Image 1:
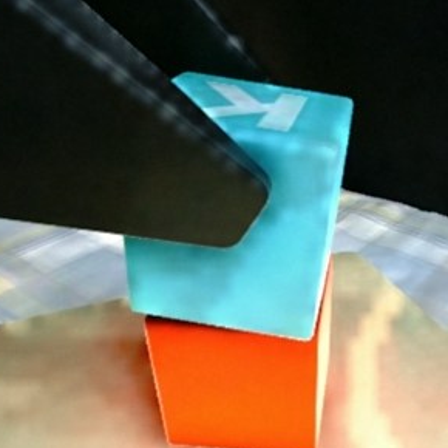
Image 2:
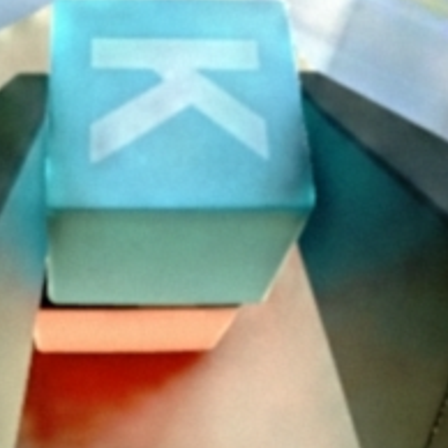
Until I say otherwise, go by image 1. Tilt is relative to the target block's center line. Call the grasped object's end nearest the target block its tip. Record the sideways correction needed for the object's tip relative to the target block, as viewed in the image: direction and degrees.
Right, 6°
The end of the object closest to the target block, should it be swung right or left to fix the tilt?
It should be swung right.
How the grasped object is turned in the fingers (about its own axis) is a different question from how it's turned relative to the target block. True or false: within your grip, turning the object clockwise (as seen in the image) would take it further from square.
True
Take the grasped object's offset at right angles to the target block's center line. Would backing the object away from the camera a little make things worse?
No
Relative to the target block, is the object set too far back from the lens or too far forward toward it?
Too far forward toward the lens, 2.6 mm.
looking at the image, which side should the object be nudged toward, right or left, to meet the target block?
right
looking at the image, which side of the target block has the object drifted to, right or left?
left
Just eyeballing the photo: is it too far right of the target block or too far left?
It's too far left.
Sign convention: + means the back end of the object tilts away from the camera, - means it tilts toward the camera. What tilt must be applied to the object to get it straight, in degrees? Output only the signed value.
+2
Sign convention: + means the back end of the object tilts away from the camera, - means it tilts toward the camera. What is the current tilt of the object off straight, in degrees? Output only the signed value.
-2
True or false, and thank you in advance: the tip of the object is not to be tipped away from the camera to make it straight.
True
